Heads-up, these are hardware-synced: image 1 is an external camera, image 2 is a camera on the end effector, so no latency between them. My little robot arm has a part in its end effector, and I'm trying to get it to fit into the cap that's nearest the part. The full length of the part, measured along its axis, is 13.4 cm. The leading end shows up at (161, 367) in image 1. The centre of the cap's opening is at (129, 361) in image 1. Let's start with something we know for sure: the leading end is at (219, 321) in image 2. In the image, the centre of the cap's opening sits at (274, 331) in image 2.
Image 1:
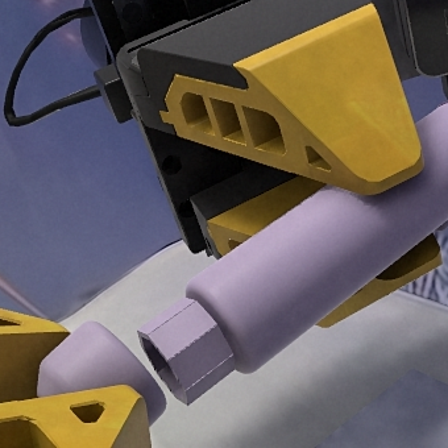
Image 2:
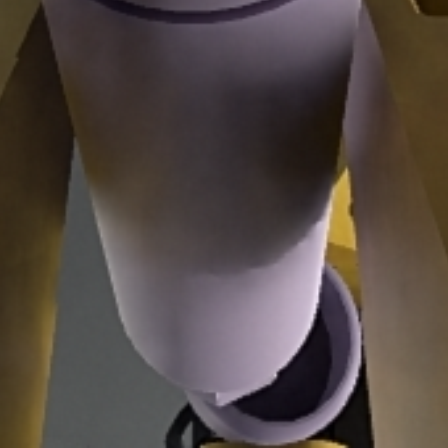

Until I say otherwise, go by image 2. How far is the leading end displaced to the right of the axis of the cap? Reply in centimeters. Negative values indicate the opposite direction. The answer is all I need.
-0.7

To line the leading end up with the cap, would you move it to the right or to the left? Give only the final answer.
right

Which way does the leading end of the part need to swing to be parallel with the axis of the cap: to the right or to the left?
left

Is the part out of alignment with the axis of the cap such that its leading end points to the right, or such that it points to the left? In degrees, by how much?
7 deg right

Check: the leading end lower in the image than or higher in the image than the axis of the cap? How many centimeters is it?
0.0 cm

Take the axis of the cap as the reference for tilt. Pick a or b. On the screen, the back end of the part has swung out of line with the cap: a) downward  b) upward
b

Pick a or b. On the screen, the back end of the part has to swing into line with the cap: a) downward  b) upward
a
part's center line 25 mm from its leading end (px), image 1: (262, 293)
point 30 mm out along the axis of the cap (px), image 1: (240, 251)
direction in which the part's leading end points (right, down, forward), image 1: [-0.79, 0.47, -0.39]
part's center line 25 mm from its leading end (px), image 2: (215, 244)
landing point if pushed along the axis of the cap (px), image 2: (215, 329)
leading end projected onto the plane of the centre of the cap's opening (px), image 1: (145, 384)
